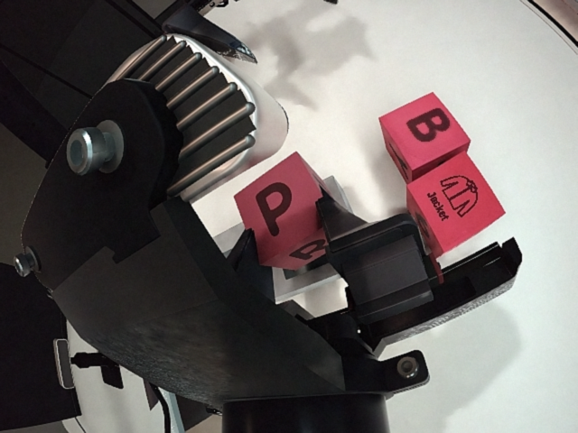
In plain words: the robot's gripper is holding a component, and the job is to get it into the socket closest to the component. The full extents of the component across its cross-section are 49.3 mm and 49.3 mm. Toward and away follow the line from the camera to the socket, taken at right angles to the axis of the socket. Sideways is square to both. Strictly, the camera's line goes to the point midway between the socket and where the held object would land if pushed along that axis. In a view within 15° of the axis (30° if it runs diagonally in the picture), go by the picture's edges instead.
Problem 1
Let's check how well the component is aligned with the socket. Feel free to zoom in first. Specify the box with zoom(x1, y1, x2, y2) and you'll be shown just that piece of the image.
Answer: zoom(200, 140, 390, 330)
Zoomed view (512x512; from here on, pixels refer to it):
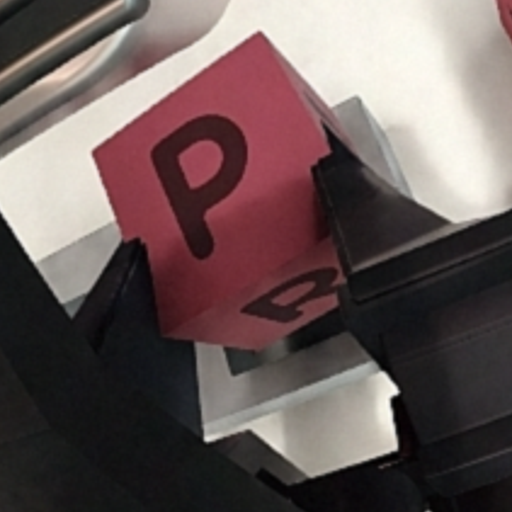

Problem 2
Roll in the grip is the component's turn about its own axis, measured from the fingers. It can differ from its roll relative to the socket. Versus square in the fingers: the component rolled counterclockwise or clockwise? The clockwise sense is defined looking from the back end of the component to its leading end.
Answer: counterclockwise

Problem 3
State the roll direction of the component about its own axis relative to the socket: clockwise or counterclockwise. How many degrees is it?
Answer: counterclockwise, 7°

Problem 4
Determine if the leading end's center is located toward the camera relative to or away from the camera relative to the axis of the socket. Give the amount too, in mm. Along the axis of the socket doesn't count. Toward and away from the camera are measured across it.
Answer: toward, 3.1 mm

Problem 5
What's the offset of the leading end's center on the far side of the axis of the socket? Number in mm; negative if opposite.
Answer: -3.1

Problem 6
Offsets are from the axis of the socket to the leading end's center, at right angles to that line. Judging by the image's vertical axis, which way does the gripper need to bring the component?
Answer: Down

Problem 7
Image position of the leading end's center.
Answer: [296, 228]

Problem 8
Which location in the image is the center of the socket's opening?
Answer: [282, 262]

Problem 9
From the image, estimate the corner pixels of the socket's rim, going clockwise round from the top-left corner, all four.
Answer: [184, 220], [331, 146], [396, 310], [232, 377]

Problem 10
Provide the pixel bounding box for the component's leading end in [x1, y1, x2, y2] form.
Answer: [191, 109, 418, 351]

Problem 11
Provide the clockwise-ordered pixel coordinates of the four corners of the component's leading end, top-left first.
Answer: [191, 202], [331, 109], [418, 258], [258, 351]

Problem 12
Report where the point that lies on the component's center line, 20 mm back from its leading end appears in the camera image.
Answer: [267, 211]

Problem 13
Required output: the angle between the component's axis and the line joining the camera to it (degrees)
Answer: 25°

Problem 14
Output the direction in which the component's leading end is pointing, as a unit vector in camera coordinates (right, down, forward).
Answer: [0.43, 0.24, 0.87]

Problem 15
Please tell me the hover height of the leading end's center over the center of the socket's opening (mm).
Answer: 8.9 mm

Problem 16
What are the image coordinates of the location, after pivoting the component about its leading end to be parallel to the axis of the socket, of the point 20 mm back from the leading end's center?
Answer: [267, 210]
